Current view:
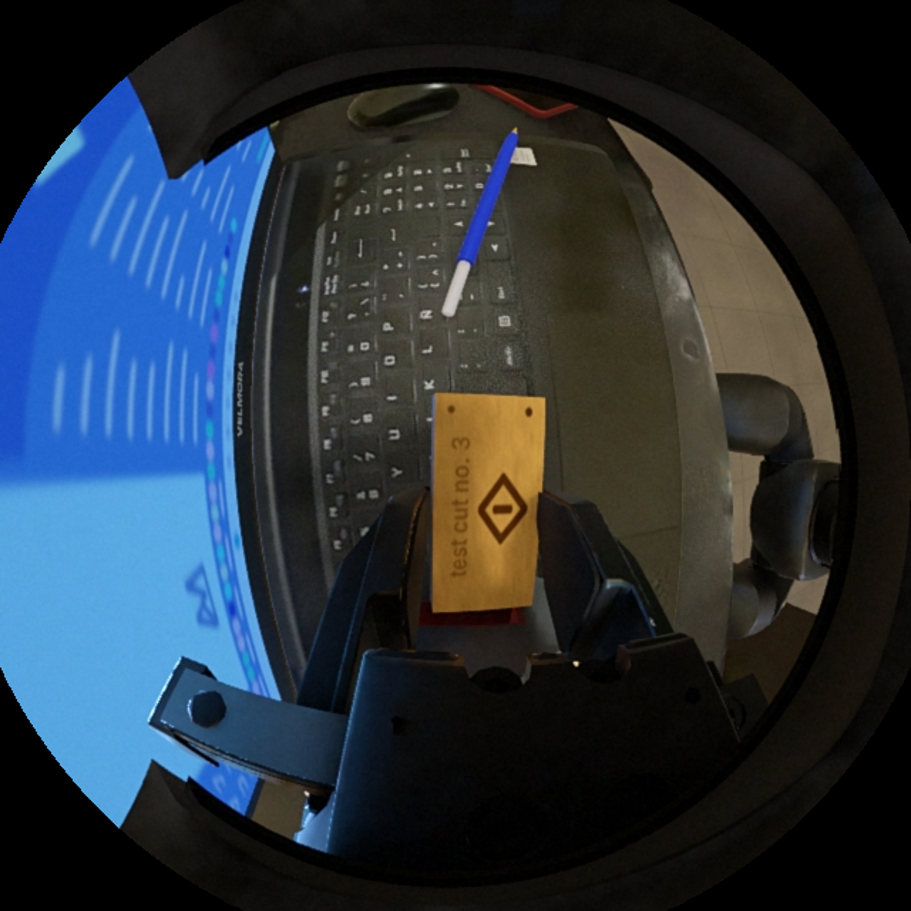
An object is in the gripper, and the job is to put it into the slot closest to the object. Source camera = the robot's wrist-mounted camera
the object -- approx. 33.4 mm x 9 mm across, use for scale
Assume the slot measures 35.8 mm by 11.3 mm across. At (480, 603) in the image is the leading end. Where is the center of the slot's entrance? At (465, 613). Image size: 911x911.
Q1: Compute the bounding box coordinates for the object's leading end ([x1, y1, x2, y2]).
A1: [430, 593, 531, 613]

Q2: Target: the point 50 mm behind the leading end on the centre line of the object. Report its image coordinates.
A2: (487, 456)

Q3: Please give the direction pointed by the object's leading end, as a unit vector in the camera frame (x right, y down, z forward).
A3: [-0.02, 1.00, 0.10]

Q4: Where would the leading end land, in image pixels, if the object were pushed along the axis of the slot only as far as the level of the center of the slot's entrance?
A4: (479, 615)

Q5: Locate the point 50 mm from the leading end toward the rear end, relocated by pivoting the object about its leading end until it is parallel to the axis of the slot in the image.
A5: (491, 466)

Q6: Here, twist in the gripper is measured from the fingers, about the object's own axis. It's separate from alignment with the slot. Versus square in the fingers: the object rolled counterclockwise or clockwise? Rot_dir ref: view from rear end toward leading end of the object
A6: counterclockwise

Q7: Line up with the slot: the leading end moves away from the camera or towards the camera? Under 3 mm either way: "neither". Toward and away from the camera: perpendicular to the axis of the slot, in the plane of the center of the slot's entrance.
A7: neither

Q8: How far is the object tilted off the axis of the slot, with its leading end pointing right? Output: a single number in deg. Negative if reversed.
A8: 1

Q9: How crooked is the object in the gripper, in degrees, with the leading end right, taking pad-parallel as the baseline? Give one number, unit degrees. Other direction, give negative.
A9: 0

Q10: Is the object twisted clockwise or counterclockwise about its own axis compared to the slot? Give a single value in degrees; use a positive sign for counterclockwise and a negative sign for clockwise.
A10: 7

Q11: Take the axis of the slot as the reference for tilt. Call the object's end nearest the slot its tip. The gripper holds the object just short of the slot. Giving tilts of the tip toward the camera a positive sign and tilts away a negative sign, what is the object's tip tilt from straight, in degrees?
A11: +15°

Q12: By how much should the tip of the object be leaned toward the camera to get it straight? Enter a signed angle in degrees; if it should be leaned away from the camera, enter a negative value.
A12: -15°
